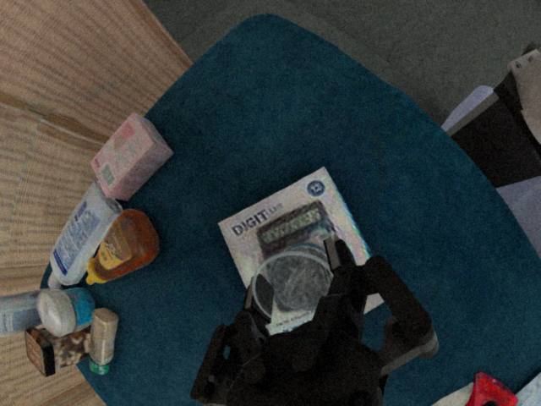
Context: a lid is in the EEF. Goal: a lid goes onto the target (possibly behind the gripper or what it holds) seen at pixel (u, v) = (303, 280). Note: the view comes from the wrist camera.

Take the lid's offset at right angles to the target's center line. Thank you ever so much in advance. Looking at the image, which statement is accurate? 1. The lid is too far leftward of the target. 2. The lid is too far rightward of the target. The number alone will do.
1

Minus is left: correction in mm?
3.9 mm

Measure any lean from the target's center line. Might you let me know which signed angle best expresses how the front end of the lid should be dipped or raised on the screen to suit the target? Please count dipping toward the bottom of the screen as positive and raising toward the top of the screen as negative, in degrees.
+17°

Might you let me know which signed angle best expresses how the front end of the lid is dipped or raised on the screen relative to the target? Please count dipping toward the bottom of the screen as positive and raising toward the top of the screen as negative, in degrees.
-17°

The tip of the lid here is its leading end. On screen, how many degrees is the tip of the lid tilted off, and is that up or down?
17°, up
